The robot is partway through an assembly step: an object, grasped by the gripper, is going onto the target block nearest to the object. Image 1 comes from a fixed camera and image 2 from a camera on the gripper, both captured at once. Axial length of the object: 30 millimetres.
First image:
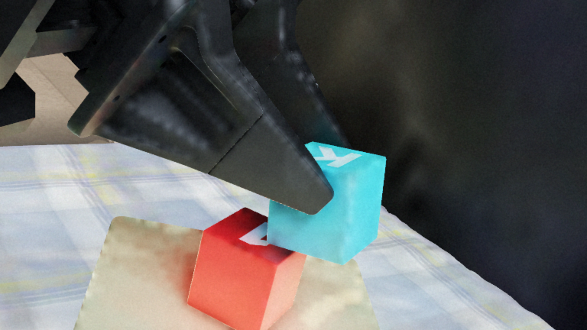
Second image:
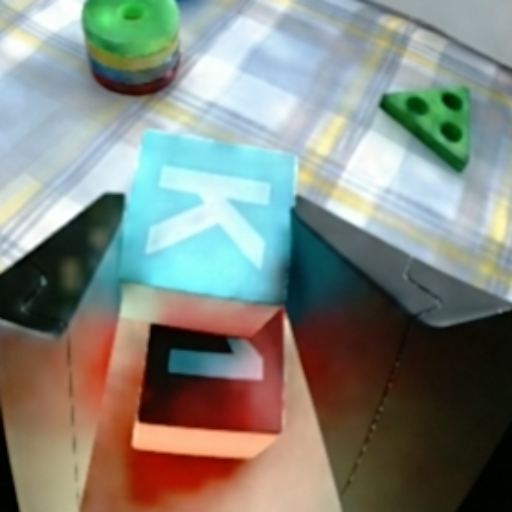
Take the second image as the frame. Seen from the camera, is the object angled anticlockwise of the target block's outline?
No
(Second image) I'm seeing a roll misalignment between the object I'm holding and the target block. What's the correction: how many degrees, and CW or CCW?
4° CCW
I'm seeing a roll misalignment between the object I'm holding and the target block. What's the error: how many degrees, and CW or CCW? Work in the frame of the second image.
4° CW
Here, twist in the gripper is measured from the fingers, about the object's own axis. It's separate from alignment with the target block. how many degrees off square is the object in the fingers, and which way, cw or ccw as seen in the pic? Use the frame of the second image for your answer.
10° cw
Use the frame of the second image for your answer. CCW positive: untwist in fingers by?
+10°
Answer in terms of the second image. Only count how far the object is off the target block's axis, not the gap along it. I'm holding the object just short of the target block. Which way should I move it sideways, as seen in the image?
Right.
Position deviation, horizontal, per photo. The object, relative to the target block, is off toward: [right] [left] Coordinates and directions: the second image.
Left
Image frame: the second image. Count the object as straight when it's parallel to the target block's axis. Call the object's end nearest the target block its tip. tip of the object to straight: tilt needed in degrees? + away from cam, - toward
-10°
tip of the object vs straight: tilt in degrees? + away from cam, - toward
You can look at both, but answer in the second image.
+10°
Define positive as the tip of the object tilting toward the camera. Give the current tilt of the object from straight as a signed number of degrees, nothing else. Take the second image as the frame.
-10
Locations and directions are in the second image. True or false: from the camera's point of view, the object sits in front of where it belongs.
False
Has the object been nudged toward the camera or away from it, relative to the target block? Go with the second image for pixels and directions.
Away from it
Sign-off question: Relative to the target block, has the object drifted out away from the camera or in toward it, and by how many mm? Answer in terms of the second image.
Out away from the camera, 19.1 mm
